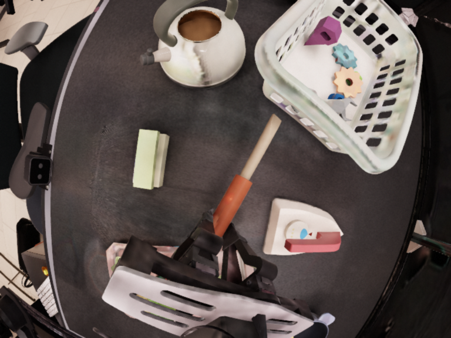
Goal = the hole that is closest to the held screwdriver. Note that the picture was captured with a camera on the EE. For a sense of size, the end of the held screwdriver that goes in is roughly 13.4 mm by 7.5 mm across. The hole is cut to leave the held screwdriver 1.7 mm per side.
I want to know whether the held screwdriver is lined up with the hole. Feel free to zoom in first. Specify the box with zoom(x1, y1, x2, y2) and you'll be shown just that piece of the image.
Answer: zoom(220, 0, 420, 200)
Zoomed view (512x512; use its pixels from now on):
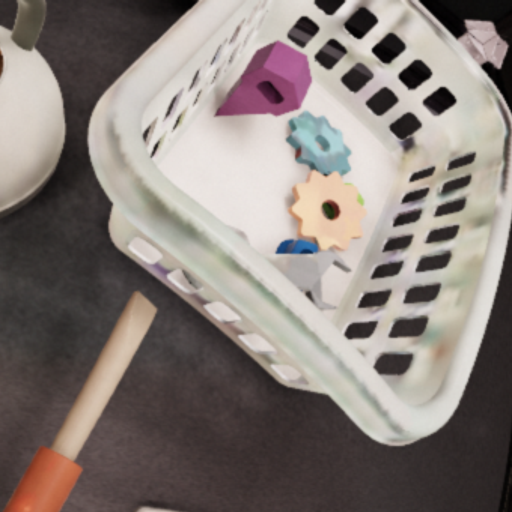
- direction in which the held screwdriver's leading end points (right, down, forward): [0.49, -0.87, 0.08]
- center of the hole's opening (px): [270, 92]
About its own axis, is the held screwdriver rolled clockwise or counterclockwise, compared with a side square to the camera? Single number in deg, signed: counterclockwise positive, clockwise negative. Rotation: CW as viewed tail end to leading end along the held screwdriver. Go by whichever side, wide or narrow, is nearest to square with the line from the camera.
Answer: -33
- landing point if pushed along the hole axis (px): [265, 85]
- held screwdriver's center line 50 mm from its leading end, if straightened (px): [88, 397]
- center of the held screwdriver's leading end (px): [146, 299]
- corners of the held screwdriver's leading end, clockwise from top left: [134, 290], [139, 290], [158, 308], [153, 309]
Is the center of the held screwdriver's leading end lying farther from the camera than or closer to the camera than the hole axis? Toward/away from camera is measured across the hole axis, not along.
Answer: closer
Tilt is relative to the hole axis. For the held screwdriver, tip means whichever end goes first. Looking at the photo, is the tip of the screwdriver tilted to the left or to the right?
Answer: To the left.
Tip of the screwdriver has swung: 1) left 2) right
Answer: 1
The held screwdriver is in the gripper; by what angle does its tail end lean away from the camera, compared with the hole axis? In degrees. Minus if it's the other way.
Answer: -5
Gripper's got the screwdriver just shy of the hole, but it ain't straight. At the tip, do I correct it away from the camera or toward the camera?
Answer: Toward
